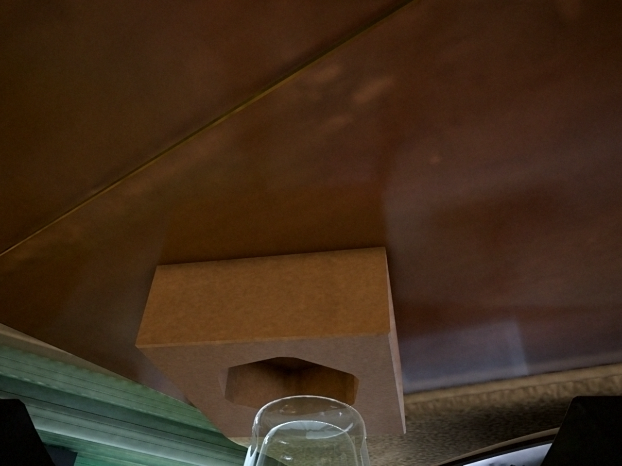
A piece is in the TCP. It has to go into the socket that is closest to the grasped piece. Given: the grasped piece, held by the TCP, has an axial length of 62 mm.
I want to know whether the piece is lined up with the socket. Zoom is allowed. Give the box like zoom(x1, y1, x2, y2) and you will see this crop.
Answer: zoom(160, 176, 450, 466)
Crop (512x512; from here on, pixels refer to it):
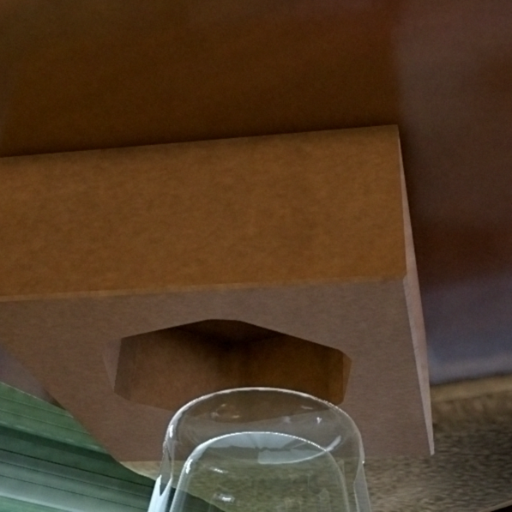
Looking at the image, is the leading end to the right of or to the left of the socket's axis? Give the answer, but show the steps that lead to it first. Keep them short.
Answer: Leading end at (264, 429), socket at (227, 377)
Gap along the axis ≈ 2.8 mm
Pushed straight in, it lands at (265, 415)
Its miss has a component of 39.8 px right
Scale that way ≈ 5.49 px/mm
Offset = 39.8 / 5.49 = 7.2 mm
Answer: Right
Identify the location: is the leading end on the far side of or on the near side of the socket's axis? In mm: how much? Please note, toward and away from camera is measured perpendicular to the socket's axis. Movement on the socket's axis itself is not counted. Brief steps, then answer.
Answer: Leading end at (264, 429), socket at (227, 377)
Gap along the axis ≈ 2.8 mm
Pushed straight in, it lands at (265, 415)
Its miss has a component of 35.8 px to the far side
Scale that way ≈ 2.04 px/mm
Offset = 35.8 / 2.04 = 17.5 mm
Answer: Far side, 17.5 mm
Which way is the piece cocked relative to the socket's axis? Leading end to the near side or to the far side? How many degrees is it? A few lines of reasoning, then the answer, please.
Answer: Leading end at (264, 429)
10 mm back along its center line: (262, 483)
If it were straight, that would be at (262, 485)
The difference has a component of 1.8 px to the near side
At about 1.65 px/mm, that's 1.8 / 1.65 = 1.1 mm
Its rear end leans asin(1.1 / 10) = 6° that way, so its leading end points to the far side
Answer: Far side, 6 degrees
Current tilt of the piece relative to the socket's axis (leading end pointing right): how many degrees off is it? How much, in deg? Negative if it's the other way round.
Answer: 0
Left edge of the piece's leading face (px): (169, 424)
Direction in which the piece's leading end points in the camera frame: [0.04, -0.70, 0.71]
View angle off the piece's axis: 65 degrees
